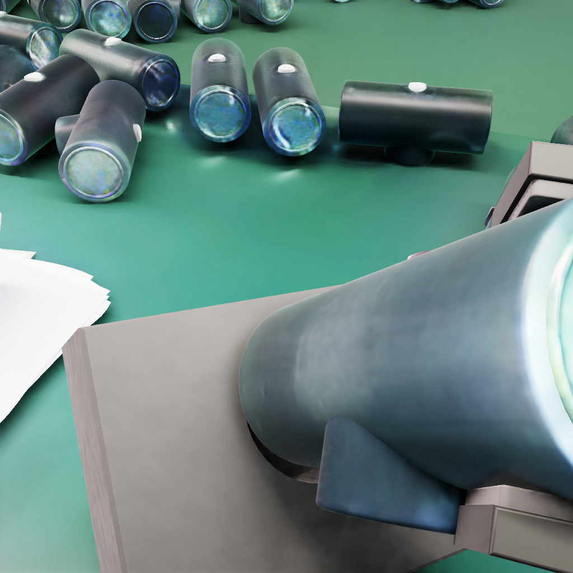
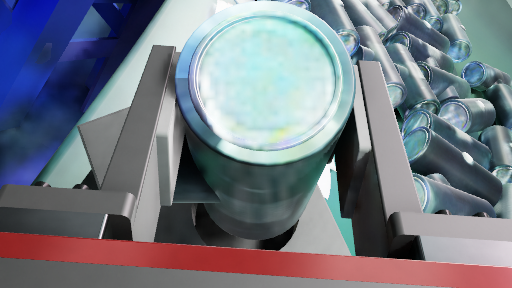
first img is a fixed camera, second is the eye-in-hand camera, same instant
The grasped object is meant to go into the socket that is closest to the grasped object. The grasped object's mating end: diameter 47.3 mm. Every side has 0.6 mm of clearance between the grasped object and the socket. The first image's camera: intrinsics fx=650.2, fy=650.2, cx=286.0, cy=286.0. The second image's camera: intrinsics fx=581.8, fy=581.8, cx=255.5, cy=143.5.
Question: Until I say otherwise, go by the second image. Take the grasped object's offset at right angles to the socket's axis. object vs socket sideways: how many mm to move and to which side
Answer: 4 mm, left
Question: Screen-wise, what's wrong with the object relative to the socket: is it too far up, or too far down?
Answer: It's too far up on the screen.
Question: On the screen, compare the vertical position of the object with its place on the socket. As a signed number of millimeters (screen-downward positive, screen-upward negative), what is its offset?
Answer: -7 mm
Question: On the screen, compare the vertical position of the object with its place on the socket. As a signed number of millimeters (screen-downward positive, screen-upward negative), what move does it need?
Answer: +7 mm
